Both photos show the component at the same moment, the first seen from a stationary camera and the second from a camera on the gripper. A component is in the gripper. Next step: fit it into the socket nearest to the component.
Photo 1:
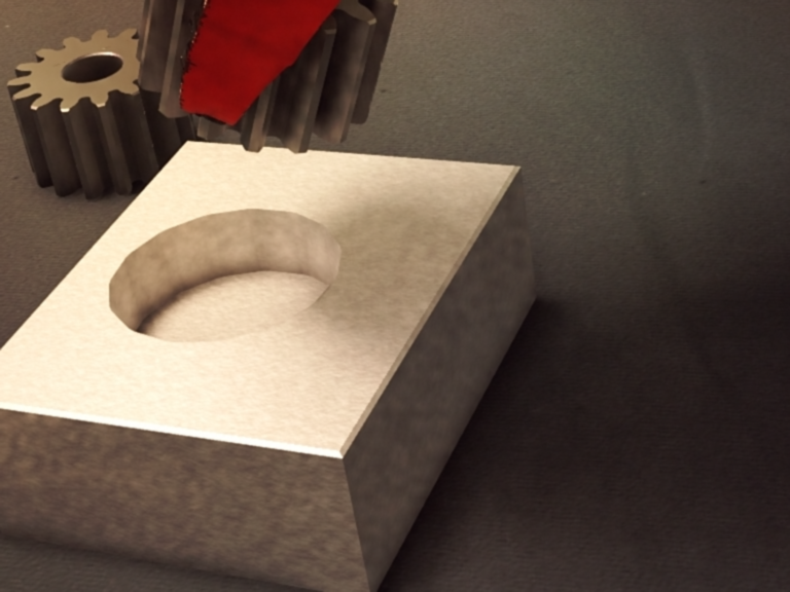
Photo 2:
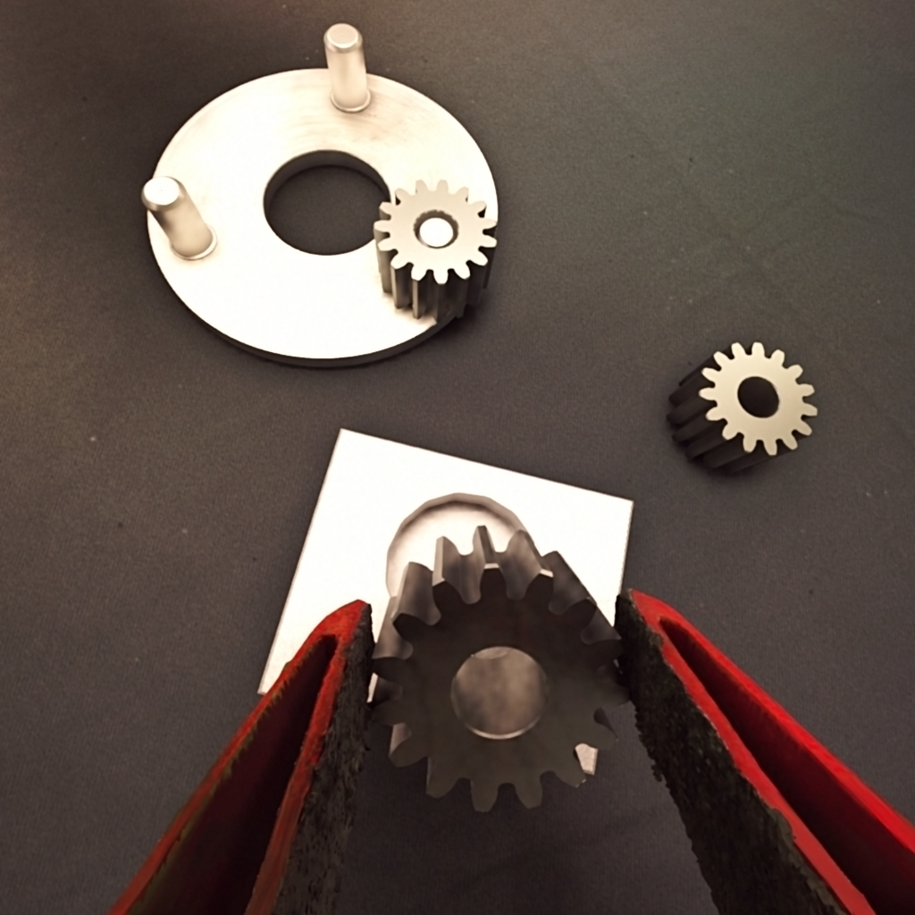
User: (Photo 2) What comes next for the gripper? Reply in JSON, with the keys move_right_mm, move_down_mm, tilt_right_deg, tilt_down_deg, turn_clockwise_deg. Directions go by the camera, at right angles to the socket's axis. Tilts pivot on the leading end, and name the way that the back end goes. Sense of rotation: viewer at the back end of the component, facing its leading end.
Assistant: {"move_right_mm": -1.7, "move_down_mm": -13.0, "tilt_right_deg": 3, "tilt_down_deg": -22, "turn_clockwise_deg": 0}
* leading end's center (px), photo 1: [253, 82]
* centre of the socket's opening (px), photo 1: [224, 272]
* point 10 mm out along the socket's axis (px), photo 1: [213, 228]
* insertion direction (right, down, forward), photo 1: [0.14, 0.82, 0.56]
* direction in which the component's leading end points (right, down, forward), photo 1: [-0.22, 0.74, 0.63]
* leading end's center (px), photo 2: [487, 623]
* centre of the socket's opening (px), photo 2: [463, 568]
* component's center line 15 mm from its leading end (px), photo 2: [494, 660]
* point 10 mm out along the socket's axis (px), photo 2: [466, 567]
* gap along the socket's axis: 39 mm
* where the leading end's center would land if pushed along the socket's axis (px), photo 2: [469, 616]
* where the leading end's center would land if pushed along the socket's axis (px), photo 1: [292, 264]
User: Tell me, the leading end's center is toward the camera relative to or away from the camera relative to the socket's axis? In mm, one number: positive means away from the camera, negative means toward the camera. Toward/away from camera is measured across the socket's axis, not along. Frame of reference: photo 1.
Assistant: -3
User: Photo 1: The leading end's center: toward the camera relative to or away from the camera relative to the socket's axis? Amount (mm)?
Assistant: 3 mm toward
